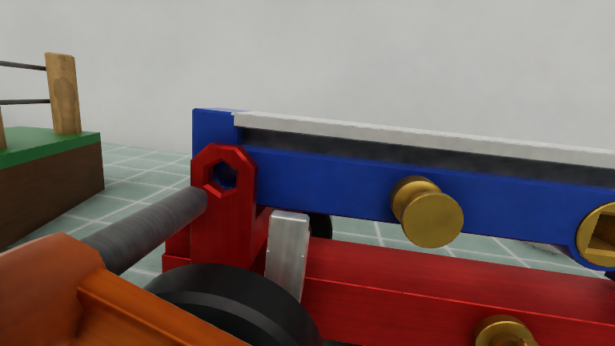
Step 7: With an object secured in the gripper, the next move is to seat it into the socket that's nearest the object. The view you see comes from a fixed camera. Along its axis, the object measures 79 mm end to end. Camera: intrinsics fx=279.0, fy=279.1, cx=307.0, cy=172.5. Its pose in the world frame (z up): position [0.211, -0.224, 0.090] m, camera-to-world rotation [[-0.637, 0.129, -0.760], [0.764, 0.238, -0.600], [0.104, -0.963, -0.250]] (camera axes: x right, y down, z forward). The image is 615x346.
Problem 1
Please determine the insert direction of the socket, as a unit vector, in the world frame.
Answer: [-0.83, -0.56, 0.00]

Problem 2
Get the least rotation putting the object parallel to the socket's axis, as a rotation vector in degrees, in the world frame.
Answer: [-1, 1, 1]
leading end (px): x=199, y=196

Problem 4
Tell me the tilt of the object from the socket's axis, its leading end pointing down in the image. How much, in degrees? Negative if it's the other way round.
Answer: 1.1

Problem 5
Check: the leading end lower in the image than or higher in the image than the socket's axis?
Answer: lower

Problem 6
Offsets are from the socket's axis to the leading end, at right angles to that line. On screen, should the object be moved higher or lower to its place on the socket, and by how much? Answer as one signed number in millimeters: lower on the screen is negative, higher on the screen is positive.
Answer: +3.4 mm

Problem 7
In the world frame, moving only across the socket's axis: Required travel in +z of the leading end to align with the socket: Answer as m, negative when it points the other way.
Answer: 0.0038
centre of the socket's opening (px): x=220, y=178
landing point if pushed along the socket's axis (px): x=209, y=189
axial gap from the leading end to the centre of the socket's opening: 0.0062 m
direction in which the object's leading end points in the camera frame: [0.11, -0.22, 0.97]
